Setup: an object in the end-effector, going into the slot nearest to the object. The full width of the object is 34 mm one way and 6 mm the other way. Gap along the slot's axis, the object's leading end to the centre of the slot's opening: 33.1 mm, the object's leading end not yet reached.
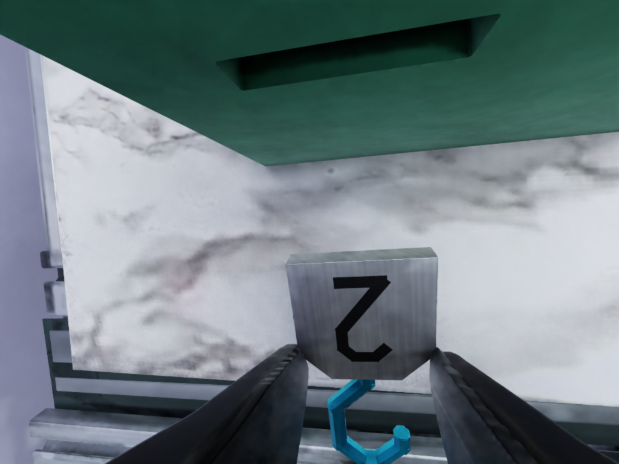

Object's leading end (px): [358, 255]
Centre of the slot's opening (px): [347, 59]
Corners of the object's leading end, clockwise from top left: [289, 253], [431, 246], [438, 256], [284, 263]
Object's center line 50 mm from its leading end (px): [368, 416]
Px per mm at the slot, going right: 6.7
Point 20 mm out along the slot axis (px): [355, 192]
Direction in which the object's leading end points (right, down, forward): [-0.11, -0.95, -0.30]
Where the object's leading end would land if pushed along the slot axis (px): [350, 110]

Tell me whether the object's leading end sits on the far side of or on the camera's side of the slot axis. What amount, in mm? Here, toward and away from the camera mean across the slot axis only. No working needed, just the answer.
Far side, 22 mm

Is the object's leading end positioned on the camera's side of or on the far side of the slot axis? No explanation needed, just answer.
Far side

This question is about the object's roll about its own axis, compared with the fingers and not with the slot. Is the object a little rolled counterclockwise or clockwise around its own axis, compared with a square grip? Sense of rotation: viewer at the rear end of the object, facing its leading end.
Clockwise

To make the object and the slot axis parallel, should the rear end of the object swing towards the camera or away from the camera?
Towards

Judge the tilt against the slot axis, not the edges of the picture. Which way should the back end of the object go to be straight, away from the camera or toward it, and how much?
Toward the camera, 15 degrees.

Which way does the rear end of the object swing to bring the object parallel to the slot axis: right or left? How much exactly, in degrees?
0 degrees

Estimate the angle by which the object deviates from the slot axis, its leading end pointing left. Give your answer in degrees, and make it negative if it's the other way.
0
